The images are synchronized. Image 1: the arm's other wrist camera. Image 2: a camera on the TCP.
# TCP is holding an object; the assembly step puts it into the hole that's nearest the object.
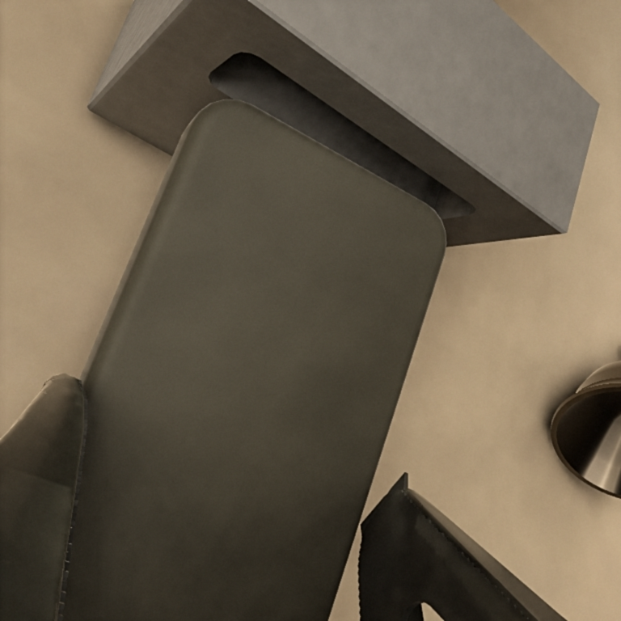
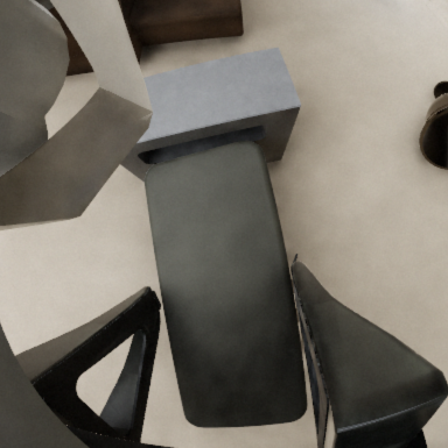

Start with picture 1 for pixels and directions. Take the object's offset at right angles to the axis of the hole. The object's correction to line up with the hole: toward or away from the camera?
Toward
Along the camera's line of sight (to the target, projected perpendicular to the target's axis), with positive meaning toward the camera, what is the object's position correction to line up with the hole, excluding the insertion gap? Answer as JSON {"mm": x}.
{"mm": 0.7}
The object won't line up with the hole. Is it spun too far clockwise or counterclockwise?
It's spun 8° too far counterclockwise.
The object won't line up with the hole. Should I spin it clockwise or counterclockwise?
Spin it 8° clockwise.
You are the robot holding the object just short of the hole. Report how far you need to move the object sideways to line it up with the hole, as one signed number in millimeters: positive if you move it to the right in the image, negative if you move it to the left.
+2.6 mm
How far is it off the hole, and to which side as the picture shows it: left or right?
2.6 mm to the left
